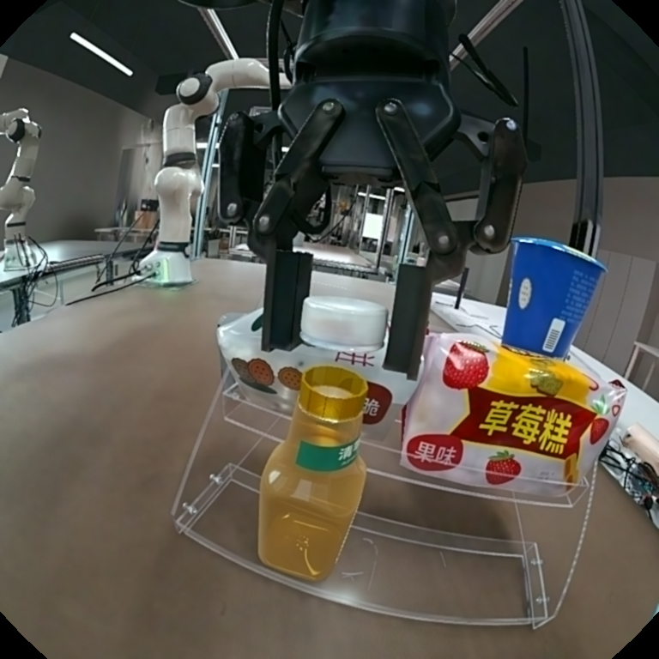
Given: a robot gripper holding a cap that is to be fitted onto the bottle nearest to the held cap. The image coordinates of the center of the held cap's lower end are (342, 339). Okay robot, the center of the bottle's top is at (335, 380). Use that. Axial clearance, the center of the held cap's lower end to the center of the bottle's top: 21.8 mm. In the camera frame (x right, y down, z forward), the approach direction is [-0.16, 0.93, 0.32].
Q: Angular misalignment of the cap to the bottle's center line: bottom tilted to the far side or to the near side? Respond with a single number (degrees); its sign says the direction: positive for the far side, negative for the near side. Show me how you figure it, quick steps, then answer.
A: If it were straight, the cap would be seen about 70° from end-on
It's seen about 75° from end-on
Its top leans 75 - 70 = 5° to the far side, so its bottom points to the near side
Final answer: -5
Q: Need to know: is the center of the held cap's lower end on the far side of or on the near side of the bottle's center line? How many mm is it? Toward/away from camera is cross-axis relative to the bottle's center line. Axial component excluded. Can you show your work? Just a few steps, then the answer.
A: Bottom at (342, 339), bottle at (335, 380)
Gap along the axis ≈ 21.8 mm
Pushed straight on, it lands at (334, 380)
Its miss has a component of 0.5 px to the near side
Scale that way ≈ 0.96 px/mm
Offset = 0.5 / 0.96 = 0.5 mm
Final answer: Near side, 0.5 mm
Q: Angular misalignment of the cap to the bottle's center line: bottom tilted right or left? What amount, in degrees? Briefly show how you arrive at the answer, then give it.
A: Bottom at (342, 339)
10 mm back along its center line: (345, 318)
If it were straight, that would be at (346, 318)
The difference has a component of 1.3 px left
At about 2.23 px/mm, that's 1.3 / 2.23 = 0.6 mm
Its top leans asin(0.6 / 10) = 3° that way, so its bottom points right
Final answer: Right, 3°
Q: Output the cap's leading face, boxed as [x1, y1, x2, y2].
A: [300, 328, 384, 353]
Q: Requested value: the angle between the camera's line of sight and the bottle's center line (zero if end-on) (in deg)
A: 62°
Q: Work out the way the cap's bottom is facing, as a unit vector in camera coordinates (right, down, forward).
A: [-0.11, 0.97, 0.23]
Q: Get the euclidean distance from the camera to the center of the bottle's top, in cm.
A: 14.6 cm
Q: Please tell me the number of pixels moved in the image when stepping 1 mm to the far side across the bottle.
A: 1.0
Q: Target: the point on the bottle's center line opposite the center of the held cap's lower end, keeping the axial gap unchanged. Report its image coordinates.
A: (342, 339)
